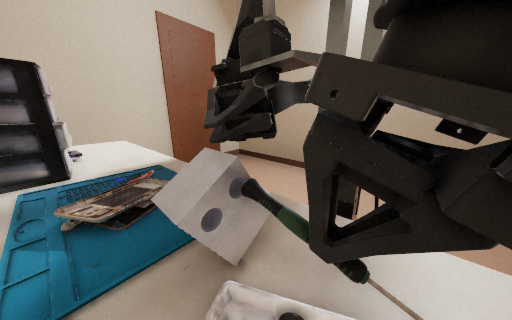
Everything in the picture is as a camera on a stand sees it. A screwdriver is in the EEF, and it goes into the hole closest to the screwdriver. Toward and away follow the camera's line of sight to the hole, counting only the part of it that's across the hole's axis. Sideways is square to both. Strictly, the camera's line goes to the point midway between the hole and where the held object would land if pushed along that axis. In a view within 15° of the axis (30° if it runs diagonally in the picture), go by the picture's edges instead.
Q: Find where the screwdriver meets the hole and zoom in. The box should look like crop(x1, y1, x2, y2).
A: crop(190, 120, 310, 240)
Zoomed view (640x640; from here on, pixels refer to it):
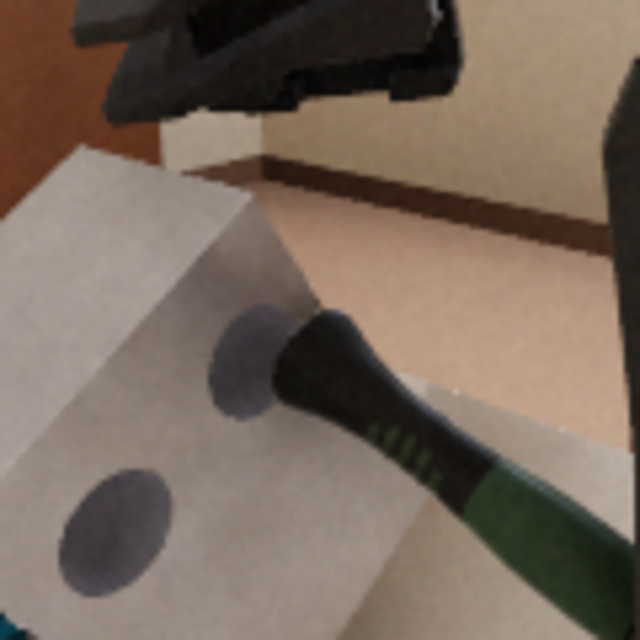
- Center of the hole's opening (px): [256, 362]
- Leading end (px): [302, 349]
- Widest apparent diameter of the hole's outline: 122 px
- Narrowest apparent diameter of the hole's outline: 83 px
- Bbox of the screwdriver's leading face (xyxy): [264, 304, 339, 393]
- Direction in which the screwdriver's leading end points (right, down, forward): [-0.73, -0.48, 0.48]
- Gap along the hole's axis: 3 mm
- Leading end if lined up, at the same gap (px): [270, 368]
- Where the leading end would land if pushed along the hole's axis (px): [288, 343]

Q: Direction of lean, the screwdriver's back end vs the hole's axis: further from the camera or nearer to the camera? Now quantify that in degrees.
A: Further, 14°

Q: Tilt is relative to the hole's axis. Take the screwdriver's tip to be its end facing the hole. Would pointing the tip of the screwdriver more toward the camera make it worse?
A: Yes

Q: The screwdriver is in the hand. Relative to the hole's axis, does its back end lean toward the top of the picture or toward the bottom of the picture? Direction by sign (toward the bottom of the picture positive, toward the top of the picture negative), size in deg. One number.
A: 13

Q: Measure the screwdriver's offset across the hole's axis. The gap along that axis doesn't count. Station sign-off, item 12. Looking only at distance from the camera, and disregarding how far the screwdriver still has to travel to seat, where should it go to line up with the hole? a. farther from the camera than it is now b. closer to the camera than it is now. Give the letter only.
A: b

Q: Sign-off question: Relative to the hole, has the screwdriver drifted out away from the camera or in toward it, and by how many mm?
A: Out away from the camera, 5 mm

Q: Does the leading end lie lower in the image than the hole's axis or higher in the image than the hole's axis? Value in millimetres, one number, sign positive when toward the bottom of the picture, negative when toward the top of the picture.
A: -5

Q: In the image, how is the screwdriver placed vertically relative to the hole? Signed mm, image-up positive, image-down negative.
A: +5 mm
